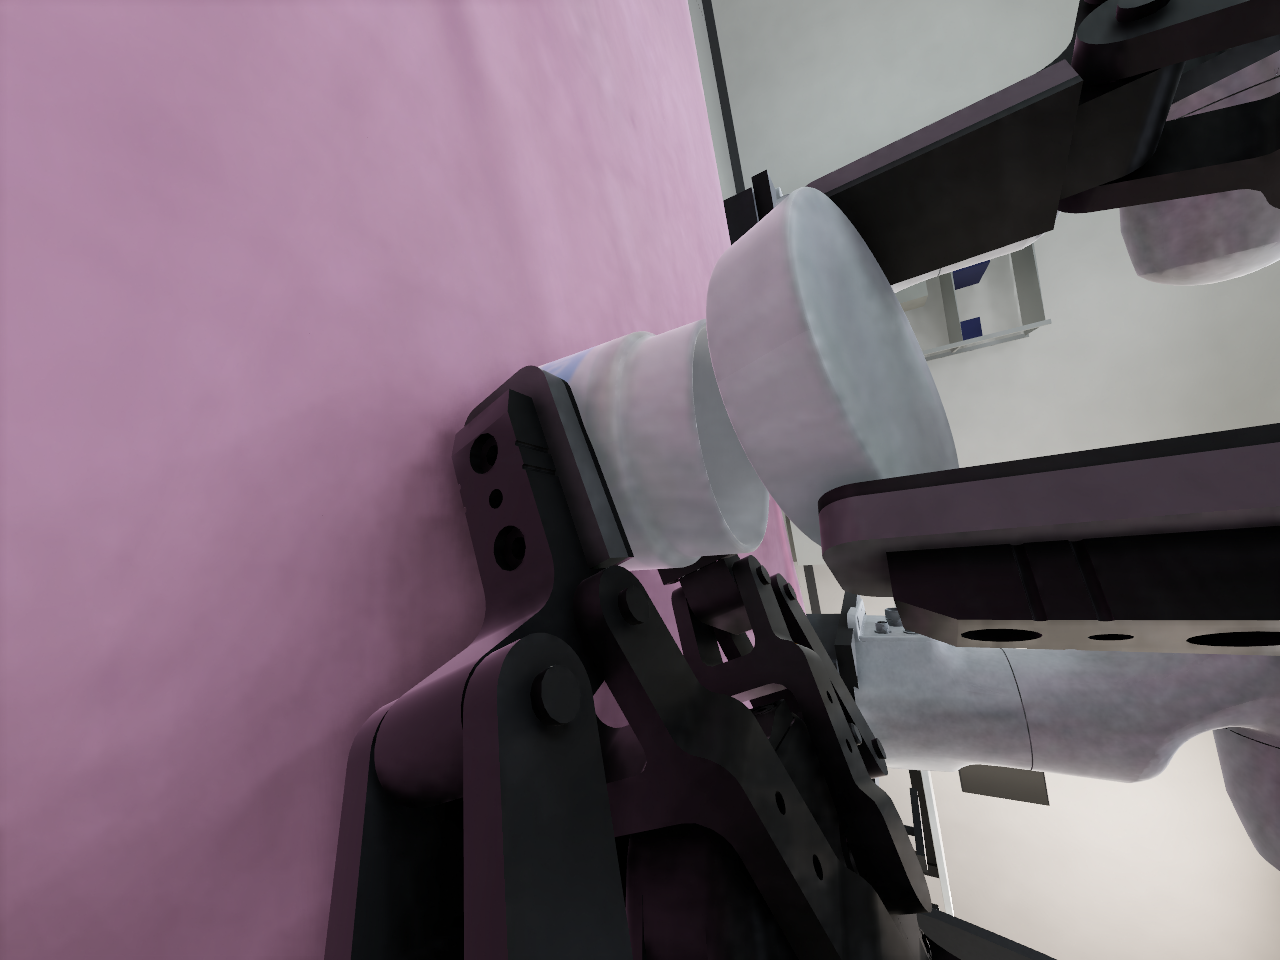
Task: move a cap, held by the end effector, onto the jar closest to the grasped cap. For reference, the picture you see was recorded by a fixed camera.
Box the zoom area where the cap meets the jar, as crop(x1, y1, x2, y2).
crop(480, 70, 1050, 640)
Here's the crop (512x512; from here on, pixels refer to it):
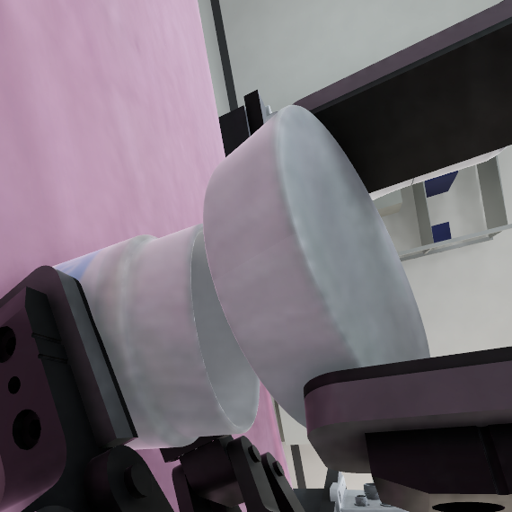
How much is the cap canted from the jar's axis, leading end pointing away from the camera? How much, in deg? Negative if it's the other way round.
15.3
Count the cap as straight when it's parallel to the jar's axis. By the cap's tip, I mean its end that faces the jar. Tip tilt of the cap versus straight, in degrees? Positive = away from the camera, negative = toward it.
+15.3°
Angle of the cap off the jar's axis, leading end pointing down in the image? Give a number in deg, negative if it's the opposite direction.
10.9
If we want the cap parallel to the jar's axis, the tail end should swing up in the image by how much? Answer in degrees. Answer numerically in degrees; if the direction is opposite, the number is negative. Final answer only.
-10.9
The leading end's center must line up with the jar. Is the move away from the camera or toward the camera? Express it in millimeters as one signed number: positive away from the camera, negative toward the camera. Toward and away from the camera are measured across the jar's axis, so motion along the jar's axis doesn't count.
4.9
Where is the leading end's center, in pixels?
[294, 293]
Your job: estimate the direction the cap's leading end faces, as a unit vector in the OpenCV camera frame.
[-0.66, 0.28, 0.70]
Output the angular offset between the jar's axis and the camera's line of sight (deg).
74.4°
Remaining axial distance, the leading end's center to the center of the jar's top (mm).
14.6 mm
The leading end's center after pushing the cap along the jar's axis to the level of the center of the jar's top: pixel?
[220, 310]
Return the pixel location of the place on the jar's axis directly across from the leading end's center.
[301, 314]
